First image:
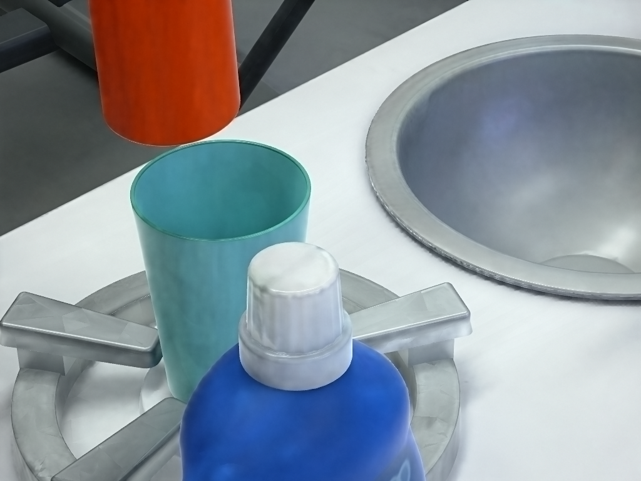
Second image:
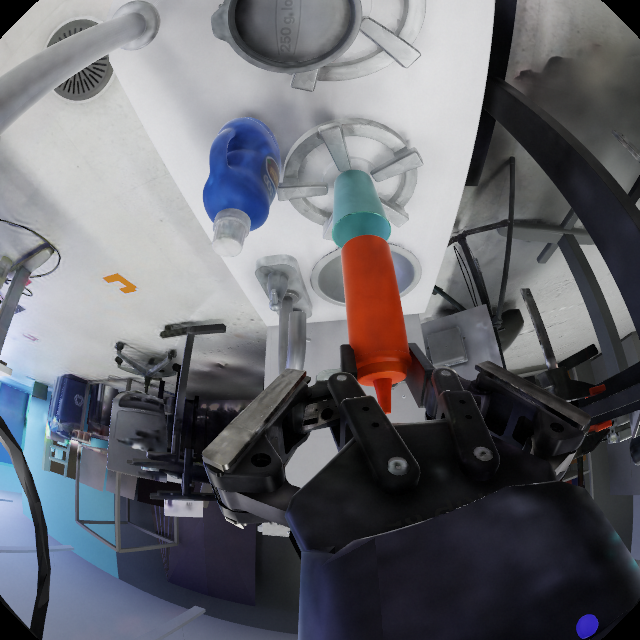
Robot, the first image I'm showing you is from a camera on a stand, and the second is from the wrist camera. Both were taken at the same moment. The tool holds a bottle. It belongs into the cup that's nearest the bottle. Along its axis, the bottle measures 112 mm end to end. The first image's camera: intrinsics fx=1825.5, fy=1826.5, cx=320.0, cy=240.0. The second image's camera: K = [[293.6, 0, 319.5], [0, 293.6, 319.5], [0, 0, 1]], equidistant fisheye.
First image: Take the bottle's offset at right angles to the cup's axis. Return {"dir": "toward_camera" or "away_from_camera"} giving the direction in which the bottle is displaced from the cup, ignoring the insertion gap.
{"dir": "toward_camera"}

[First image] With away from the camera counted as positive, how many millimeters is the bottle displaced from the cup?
-10 mm

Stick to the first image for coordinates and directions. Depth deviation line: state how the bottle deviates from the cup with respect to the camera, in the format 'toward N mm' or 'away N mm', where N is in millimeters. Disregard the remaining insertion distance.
toward 10 mm

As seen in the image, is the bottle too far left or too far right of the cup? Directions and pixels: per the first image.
Too far left

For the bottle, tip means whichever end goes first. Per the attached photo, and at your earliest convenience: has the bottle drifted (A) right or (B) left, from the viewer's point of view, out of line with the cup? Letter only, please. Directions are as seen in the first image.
B

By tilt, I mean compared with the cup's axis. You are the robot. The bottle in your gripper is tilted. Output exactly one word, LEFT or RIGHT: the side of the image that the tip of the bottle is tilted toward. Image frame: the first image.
RIGHT
